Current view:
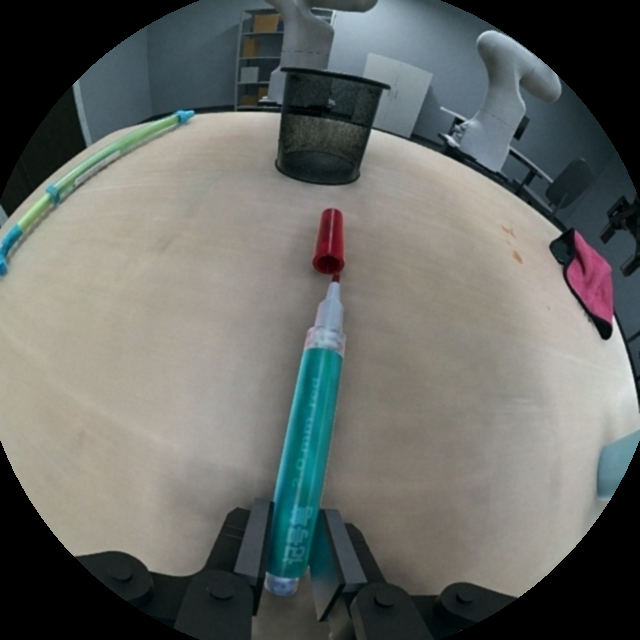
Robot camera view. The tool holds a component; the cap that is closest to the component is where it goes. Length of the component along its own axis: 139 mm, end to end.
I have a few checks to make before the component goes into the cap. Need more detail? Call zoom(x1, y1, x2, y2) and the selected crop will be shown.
zoom(300, 250, 400, 350)
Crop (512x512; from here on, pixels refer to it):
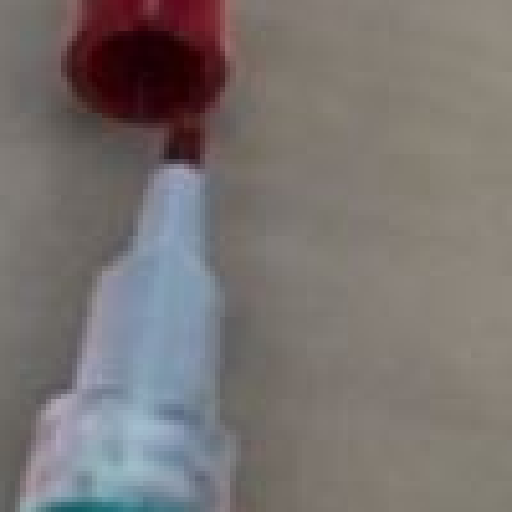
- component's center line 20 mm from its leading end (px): (160, 294)
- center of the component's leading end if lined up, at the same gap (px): (141, 123)
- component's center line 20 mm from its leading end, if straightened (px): (179, 299)
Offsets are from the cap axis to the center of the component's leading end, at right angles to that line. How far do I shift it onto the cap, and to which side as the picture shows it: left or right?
4 mm to the left
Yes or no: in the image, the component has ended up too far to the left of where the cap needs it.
No
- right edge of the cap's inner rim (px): (207, 77)
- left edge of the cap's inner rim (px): (83, 69)
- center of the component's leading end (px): (187, 126)
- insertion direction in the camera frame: [0.08, -0.86, 0.50]
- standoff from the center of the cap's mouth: 7 mm
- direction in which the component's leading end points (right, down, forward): [0.16, -0.84, 0.52]
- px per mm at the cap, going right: 10.0
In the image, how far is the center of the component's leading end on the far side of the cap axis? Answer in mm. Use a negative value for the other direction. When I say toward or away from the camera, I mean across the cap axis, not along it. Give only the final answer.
0
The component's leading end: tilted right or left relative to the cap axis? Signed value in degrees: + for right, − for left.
5
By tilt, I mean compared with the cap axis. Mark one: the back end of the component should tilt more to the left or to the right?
right
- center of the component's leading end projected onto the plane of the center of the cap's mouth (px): (190, 75)
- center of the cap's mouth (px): (145, 73)
